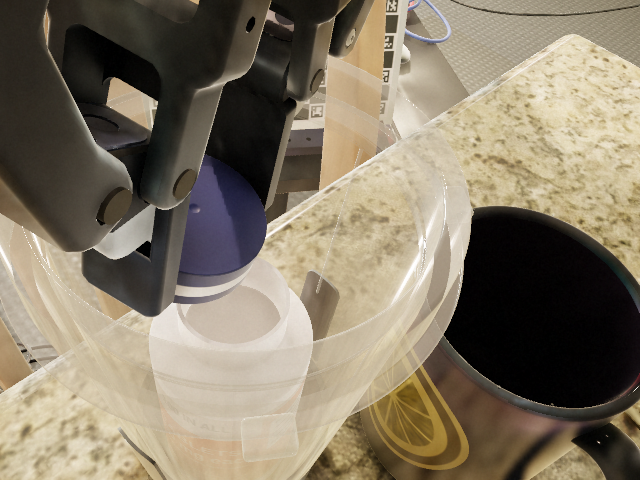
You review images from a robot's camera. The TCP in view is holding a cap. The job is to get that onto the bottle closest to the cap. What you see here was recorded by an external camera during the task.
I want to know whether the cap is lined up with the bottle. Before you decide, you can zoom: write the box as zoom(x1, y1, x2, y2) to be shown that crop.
zoom(0, 80, 320, 400)
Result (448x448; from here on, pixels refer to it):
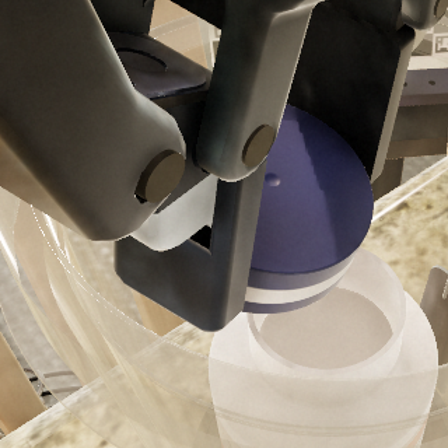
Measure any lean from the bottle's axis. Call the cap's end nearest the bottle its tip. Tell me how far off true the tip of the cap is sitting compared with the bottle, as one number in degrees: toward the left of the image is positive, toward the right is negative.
18°
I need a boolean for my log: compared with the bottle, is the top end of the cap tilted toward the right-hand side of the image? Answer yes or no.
yes
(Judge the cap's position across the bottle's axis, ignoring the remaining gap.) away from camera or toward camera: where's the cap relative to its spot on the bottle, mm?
away from camera, 9.9 mm
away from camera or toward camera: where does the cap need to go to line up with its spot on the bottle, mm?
toward camera, 9.9 mm
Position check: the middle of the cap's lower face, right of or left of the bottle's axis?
left
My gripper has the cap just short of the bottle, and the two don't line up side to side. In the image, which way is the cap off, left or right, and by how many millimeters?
Left, 13.8 mm
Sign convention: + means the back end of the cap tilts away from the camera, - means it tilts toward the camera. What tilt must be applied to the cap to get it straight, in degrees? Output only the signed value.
+5
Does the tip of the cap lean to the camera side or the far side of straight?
It leans to the far side, by 5°.
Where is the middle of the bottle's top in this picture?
(327, 304)
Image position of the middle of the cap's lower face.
(252, 220)
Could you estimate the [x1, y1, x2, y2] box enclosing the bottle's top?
[245, 241, 406, 375]
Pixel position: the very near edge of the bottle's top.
(332, 375)
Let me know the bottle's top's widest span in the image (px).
161 px
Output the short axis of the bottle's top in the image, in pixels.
133 px
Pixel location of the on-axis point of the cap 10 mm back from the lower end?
(267, 190)
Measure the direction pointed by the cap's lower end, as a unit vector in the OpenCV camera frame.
[-0.44, 0.55, 0.72]
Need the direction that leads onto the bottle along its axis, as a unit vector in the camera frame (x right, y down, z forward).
[-0.13, 0.63, 0.77]
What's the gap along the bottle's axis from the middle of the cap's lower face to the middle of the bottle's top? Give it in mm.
14.9 mm
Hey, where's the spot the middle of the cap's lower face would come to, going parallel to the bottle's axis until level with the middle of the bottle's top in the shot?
(256, 266)
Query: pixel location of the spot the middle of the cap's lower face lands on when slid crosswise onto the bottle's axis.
(329, 260)
